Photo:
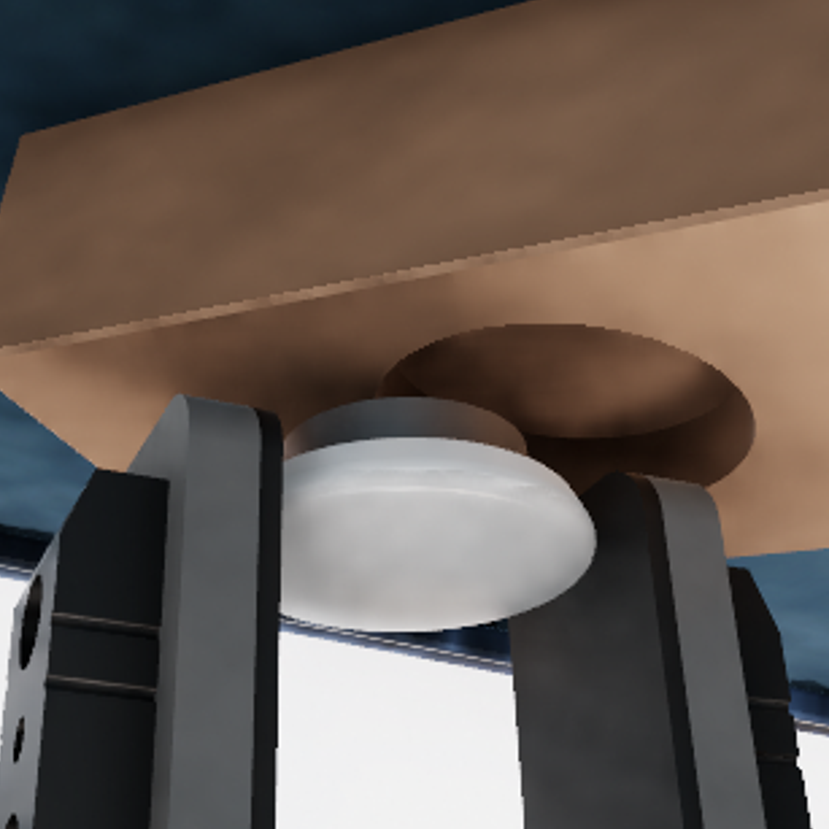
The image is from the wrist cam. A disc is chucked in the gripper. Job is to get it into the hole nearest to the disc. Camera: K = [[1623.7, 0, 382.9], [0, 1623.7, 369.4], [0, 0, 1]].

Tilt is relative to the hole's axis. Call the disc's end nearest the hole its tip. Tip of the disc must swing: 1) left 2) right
2
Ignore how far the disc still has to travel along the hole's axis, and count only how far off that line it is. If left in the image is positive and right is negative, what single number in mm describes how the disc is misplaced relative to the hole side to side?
+12.1 mm
